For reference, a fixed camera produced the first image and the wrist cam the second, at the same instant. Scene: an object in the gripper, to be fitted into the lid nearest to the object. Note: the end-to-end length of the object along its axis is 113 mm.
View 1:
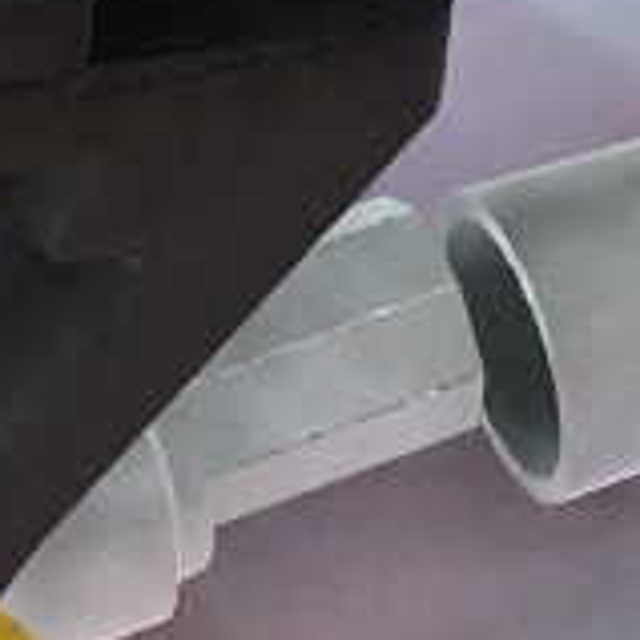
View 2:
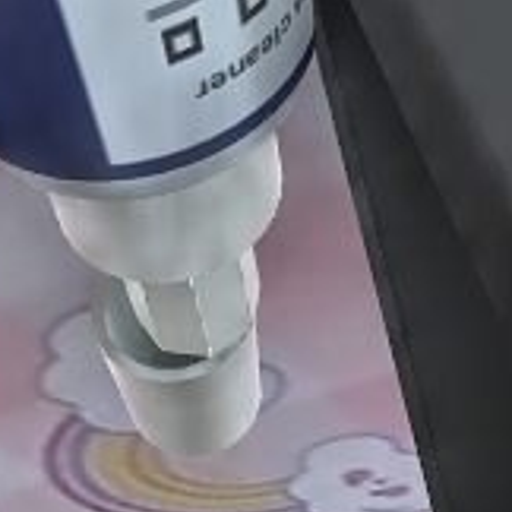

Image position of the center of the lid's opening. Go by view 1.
(503,348)

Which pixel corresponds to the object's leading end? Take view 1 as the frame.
(431,310)

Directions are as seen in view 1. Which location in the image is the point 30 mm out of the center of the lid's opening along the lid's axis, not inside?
(8,511)

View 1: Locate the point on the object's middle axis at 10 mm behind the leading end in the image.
(270,370)

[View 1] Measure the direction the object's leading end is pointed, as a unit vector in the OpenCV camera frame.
[0.91, -0.33, 0.26]

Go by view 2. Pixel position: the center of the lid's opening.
(171,306)

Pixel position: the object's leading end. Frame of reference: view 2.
(198,301)

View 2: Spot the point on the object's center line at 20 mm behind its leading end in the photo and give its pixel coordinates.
(169,193)

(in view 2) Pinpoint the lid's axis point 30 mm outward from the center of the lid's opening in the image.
(129,145)

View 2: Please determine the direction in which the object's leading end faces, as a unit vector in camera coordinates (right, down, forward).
[0.19, 0.65, 0.73]

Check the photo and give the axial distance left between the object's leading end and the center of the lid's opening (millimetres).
3

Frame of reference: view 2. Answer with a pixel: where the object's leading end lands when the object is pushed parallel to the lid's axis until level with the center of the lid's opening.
(201,314)

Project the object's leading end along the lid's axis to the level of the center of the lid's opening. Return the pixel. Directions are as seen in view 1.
(478,295)

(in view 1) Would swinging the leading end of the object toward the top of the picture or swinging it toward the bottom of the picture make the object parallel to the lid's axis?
down

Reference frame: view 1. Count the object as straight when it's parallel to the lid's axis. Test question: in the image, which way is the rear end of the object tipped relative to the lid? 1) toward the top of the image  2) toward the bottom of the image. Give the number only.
2

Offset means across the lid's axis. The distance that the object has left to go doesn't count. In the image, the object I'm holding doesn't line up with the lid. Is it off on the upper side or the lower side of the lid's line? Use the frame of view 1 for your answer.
upper

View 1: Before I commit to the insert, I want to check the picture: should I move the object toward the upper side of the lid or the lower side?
Move it toward the lower side in the picture.

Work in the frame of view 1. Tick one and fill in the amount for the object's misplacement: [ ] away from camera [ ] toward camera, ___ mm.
Away from camera, 1 mm

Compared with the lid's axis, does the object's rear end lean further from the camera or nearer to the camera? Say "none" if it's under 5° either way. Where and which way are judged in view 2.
none

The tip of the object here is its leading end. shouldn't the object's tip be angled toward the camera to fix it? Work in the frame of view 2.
no
